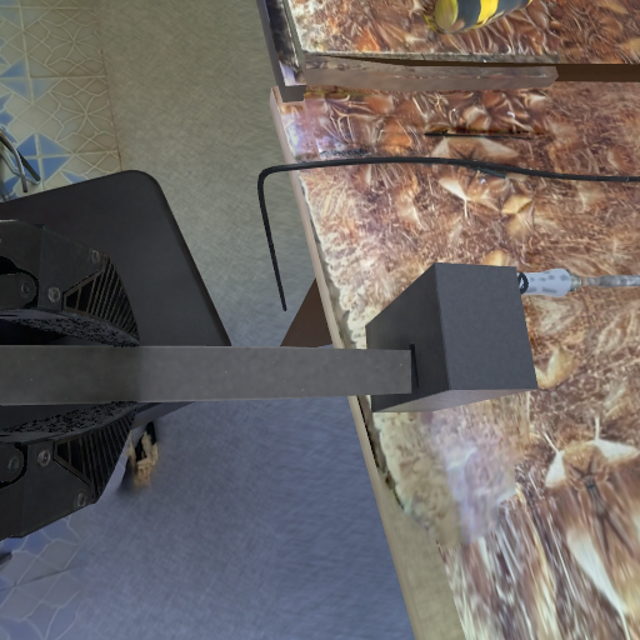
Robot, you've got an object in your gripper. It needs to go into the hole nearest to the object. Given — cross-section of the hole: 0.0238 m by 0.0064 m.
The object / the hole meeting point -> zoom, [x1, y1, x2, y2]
[230, 260, 440, 470]
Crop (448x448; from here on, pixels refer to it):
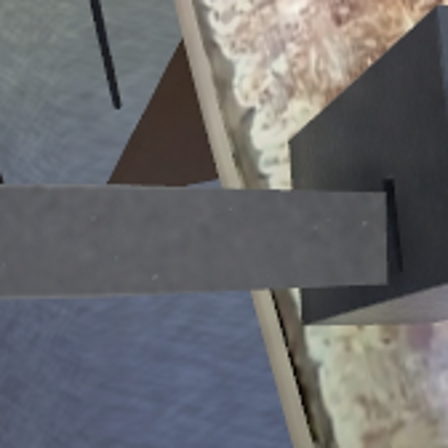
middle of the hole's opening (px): (392, 224)
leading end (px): (382, 237)
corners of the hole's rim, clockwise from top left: (382, 179), (392, 173), (403, 271), (392, 275)
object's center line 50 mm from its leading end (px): (177, 240)
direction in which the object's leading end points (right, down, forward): [0.98, 0.01, 0.21]
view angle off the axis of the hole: 65°
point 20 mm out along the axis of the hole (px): (313, 224)
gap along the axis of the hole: 3.1 mm
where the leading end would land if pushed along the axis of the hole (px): (393, 237)
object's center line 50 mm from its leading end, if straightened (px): (177, 238)

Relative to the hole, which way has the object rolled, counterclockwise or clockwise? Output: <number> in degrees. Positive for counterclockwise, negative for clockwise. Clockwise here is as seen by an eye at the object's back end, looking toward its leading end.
-12

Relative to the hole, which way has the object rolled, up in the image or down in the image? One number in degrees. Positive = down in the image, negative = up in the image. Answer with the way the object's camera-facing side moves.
12

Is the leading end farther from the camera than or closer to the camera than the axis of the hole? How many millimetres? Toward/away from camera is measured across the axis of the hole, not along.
closer, 0.6 mm

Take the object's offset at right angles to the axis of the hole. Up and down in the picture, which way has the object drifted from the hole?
Down

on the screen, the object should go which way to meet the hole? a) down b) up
b
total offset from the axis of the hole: 3.3 mm
